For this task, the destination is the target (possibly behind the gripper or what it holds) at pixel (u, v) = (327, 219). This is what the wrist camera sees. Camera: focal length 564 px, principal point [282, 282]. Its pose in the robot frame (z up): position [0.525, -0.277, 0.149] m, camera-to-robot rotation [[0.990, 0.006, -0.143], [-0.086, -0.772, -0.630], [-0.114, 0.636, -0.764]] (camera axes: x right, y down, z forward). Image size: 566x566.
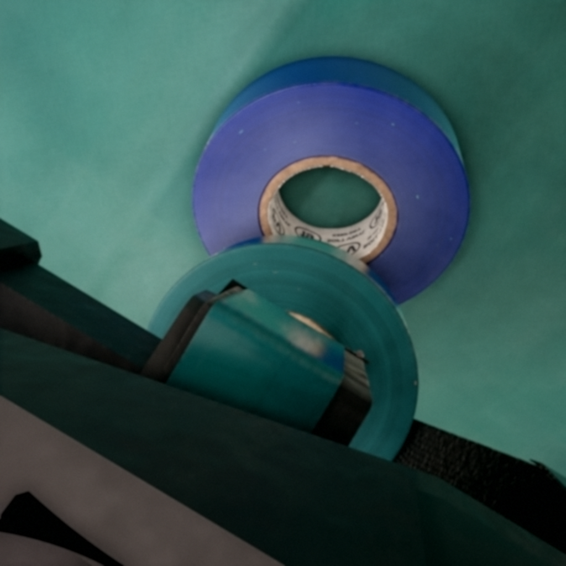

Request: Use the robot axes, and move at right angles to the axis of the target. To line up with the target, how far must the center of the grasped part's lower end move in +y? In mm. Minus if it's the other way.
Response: 32.3

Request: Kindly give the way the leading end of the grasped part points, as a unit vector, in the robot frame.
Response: [-0.02, -0.48, -0.88]

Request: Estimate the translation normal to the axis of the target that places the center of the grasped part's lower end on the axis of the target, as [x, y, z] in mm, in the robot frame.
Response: [12.1, 32.3, 0.0]

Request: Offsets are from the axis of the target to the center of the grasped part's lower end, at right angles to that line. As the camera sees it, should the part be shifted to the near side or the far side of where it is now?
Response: the near side

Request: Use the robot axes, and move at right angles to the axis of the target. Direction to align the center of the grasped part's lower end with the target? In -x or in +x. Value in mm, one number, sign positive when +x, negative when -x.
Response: 12.1

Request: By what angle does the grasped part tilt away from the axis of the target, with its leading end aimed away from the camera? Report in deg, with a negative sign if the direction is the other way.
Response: 28

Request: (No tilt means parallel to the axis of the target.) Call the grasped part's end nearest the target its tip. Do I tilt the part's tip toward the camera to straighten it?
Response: Yes.
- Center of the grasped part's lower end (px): [284, 358]
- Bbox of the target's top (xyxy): [191, 83, 470, 318]
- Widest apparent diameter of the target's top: 279 px
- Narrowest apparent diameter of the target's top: 235 px
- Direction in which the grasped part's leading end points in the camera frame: [0.12, -0.19, 0.97]
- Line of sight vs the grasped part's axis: 20°
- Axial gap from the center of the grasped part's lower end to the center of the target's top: 21.7 mm
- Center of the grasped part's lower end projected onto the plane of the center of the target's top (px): [292, 307]
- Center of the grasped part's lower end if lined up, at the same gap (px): [322, 268]
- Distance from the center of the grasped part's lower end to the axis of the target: 34.5 mm
